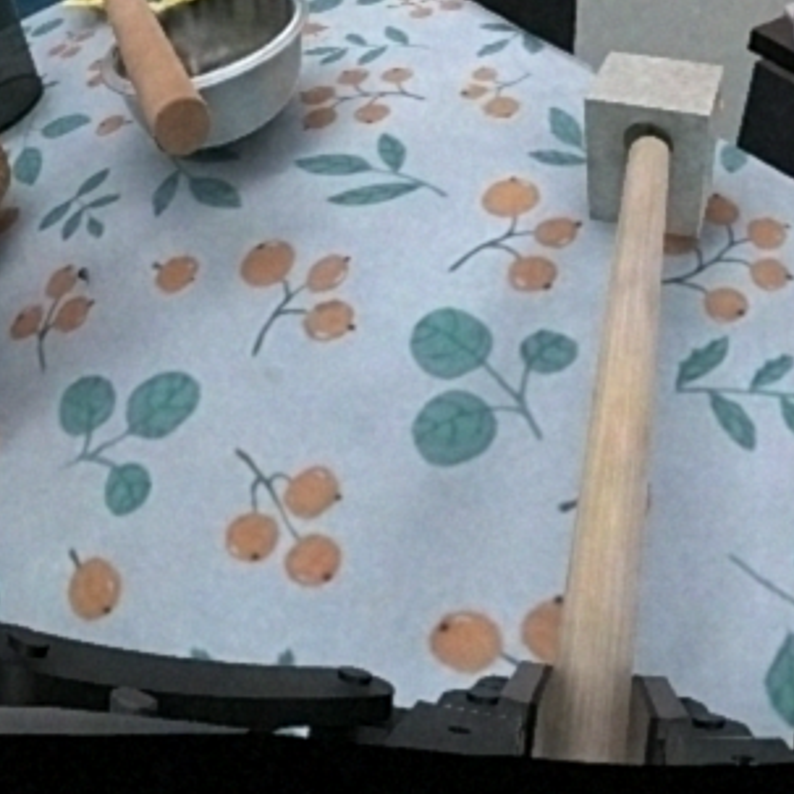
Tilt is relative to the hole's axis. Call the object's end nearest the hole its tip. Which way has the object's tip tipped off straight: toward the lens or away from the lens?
Away from the lens, by 6.1°.
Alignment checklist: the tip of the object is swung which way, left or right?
left
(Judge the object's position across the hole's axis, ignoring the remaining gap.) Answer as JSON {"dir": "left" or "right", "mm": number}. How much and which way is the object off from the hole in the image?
{"dir": "right", "mm": 2.2}
